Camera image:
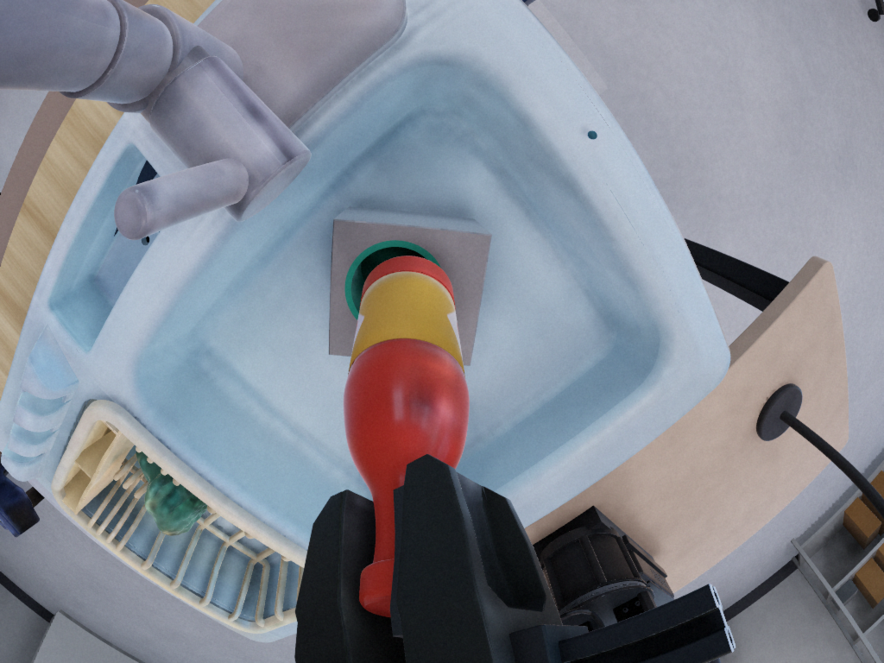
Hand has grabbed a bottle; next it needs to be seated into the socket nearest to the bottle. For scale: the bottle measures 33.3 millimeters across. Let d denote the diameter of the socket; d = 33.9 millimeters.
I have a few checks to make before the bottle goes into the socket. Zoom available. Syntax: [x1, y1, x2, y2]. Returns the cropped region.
[270, 200, 640, 570]
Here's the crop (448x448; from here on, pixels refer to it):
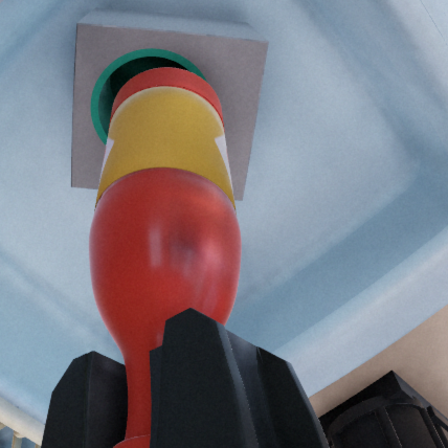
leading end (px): (166, 114)
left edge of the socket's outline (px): (98, 107)
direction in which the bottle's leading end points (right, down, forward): [-0.06, -0.60, 0.80]
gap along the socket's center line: 5.5 mm

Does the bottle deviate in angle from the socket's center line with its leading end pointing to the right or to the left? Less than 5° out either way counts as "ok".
ok

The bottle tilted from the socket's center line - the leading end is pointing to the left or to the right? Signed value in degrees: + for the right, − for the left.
0
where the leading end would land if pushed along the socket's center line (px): (166, 108)
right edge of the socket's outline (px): (205, 111)
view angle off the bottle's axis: 31°

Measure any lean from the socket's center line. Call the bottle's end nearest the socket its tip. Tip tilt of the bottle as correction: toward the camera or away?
As correction, the tip should be tilted 13° away from the camera.

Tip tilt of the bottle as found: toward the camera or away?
As found, the tip is tilted 13° toward the camera.
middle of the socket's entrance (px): (151, 109)
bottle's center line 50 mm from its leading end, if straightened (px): (167, 188)
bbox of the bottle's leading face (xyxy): [112, 65, 221, 157]
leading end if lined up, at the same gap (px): (151, 114)
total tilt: 13°
